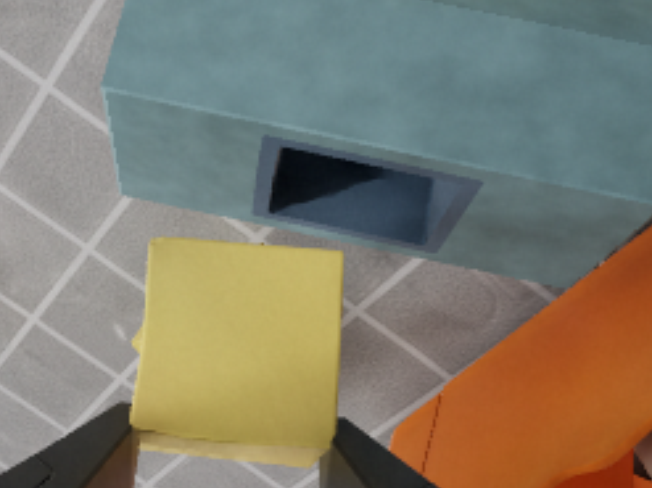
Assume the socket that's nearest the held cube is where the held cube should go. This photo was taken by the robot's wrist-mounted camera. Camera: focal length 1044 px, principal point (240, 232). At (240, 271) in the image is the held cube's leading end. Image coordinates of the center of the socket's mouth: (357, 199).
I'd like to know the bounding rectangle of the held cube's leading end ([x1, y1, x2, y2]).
[149, 233, 345, 303]

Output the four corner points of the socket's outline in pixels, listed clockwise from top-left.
(278, 145), (463, 184), (424, 245), (266, 212)

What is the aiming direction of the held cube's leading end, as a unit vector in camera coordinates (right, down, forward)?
[0.06, -0.94, 0.35]

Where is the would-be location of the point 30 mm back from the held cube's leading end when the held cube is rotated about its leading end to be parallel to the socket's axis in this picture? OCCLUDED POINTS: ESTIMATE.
(207, 424)

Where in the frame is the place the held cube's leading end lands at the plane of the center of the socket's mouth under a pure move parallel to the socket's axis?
(265, 159)

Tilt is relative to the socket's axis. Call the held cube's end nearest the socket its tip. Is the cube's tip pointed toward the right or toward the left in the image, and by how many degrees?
Toward the left, 8°

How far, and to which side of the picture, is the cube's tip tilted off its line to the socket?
8° to the left

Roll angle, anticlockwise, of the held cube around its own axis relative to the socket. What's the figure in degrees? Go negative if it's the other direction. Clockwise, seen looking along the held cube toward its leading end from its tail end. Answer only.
-2

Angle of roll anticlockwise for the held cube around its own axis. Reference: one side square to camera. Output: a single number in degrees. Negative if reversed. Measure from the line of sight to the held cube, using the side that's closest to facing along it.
-3

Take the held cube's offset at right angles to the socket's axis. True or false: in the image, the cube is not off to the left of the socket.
False

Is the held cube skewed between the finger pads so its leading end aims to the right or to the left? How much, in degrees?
0°

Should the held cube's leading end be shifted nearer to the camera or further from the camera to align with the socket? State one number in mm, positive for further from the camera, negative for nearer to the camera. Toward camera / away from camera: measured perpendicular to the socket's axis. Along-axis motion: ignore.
+11

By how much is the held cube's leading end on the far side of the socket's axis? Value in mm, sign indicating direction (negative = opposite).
-11
